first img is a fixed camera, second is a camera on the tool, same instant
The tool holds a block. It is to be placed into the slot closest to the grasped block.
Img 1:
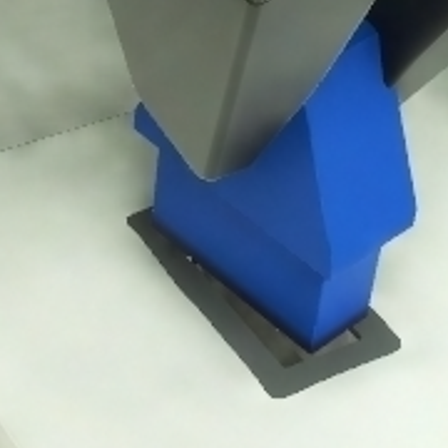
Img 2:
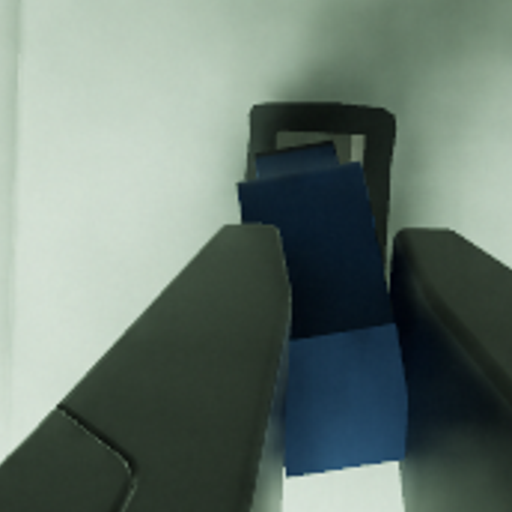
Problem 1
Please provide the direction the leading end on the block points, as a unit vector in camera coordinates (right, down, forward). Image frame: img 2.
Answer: [0.02, -0.23, 0.97]
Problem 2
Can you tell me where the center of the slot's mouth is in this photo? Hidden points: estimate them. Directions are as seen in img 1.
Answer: (259,279)
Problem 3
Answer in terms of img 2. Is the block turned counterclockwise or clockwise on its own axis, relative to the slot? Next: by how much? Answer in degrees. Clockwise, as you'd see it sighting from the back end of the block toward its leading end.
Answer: 13.5° counterclockwise
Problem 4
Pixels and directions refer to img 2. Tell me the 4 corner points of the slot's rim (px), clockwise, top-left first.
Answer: (275,129), (367,134), (350,359), (261,354)
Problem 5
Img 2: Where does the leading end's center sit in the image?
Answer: (311,250)
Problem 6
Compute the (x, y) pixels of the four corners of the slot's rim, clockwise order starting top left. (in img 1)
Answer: (159,224), (237,198), (364,338), (283,369)
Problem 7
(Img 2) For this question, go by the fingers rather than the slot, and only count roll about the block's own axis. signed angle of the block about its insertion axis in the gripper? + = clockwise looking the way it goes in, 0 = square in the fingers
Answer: -11.5°
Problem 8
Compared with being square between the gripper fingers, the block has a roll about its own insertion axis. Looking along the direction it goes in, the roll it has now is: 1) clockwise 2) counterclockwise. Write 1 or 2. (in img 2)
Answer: 2
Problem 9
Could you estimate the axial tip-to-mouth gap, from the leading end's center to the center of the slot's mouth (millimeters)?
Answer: 1.2
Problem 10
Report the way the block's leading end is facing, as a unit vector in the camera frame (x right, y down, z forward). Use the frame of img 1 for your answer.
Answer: [-0.13, 0.73, 0.67]
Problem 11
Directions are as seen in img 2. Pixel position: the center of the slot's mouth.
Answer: (313,245)
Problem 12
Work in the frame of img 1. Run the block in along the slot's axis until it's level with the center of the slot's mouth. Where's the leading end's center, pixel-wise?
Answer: (256,281)
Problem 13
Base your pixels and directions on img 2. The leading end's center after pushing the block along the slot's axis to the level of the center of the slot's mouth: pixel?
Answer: (310,246)
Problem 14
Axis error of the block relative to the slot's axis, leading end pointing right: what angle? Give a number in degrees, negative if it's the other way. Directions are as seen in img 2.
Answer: 2.0
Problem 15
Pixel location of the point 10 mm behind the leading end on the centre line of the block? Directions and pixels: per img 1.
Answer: (271,178)
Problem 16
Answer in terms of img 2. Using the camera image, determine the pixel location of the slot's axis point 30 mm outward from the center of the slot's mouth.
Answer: (355,391)
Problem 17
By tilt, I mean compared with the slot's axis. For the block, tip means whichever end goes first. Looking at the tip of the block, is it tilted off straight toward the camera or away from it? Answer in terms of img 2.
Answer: Toward
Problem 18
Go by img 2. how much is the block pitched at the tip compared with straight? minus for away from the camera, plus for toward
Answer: +4.1°
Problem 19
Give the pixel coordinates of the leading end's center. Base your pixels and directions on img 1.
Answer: (257,270)
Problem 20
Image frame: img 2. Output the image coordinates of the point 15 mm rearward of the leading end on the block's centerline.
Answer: (326,330)
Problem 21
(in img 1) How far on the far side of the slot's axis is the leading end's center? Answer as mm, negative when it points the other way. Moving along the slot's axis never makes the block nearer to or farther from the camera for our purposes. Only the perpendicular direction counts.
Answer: -0.2
